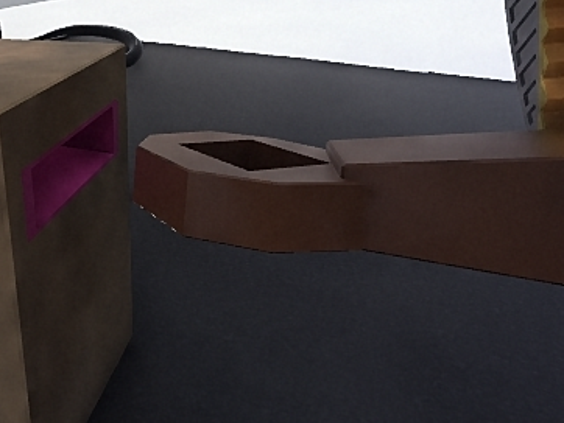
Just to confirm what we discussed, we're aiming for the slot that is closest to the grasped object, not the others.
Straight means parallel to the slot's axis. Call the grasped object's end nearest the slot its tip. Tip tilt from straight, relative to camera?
7° toward the camera.

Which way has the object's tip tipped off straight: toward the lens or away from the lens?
Toward the lens, by 7°.
